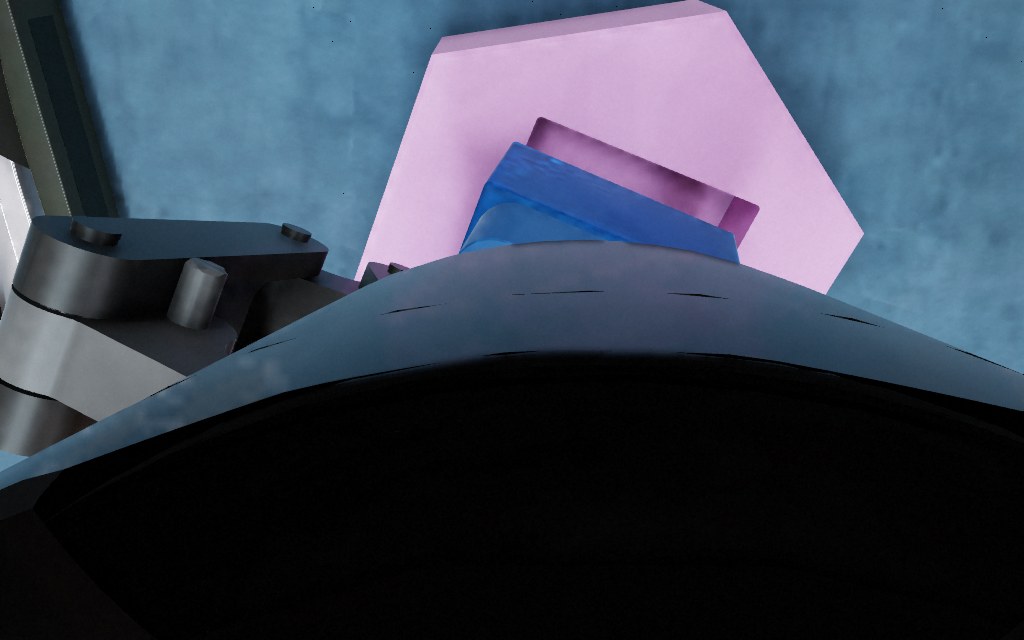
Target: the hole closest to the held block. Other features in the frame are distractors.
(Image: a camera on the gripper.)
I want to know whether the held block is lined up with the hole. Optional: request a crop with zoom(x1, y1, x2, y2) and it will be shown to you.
zoom(280, 0, 890, 610)
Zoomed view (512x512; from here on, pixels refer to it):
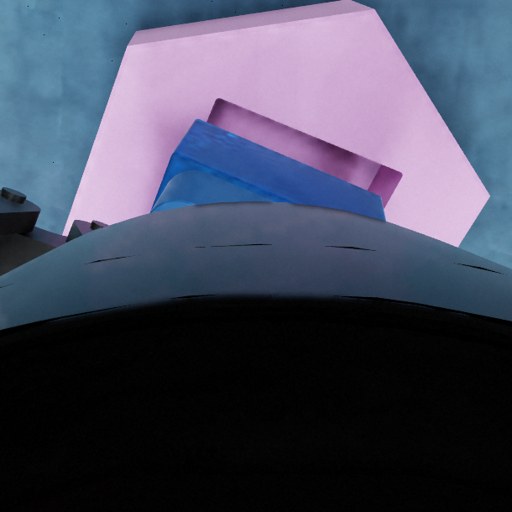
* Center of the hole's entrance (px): (269, 225)
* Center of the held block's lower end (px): (250, 241)
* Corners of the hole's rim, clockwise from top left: (216, 96), (404, 173), (313, 334), (143, 274)
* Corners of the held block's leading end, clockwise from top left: (195, 117), (382, 196), (297, 348), (133, 280)
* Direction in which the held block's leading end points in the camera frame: [0.17, -0.45, 0.88]
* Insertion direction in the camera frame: [0.00, -0.44, 0.90]
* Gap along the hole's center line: 1.2 cm
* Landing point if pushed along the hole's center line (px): (247, 227)

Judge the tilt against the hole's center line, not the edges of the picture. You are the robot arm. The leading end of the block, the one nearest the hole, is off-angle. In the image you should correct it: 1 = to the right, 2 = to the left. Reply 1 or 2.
2

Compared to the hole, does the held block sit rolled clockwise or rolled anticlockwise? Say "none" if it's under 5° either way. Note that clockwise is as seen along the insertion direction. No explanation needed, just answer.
none
